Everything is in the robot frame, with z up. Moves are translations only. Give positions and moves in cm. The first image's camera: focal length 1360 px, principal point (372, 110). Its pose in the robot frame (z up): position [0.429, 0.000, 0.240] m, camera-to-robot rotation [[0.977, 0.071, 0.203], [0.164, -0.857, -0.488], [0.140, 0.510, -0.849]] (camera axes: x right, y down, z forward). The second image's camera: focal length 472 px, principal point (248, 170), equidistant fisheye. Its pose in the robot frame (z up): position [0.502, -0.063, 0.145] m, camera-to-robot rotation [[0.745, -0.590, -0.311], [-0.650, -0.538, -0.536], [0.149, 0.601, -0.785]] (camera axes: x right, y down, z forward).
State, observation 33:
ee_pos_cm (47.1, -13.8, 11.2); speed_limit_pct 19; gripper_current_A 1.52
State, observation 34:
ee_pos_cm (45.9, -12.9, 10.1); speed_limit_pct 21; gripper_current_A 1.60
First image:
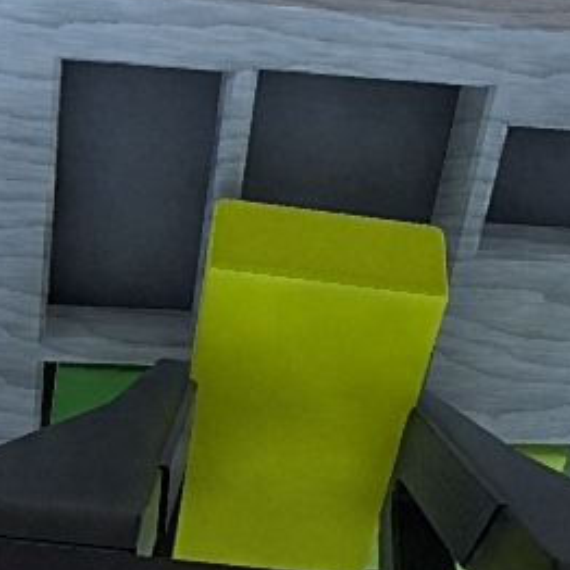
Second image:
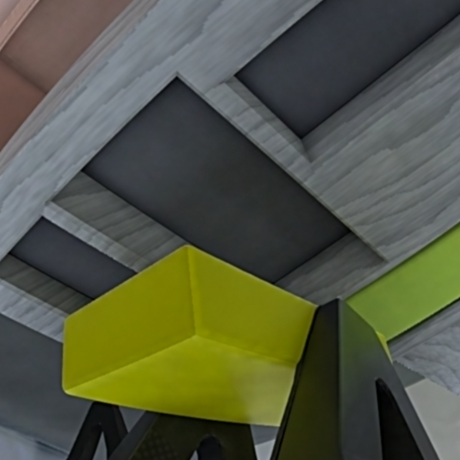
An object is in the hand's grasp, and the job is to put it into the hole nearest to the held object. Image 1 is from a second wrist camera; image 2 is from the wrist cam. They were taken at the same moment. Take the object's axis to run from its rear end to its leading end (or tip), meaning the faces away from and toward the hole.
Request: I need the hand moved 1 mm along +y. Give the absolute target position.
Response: (45.9, -12.8, 10.1)

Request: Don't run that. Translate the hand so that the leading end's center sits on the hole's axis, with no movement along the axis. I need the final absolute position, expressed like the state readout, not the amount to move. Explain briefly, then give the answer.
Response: Now at (45.9, -12.9, 10.1)
Move by (0.7, 0.7, 0.0)
x: 45.9 + 0.7 = 46.6
y: -12.9 + 0.7 = -12.2
z: 10.1 + 0.0 = 10.1
Answer: (46.6, -12.2, 10.1)
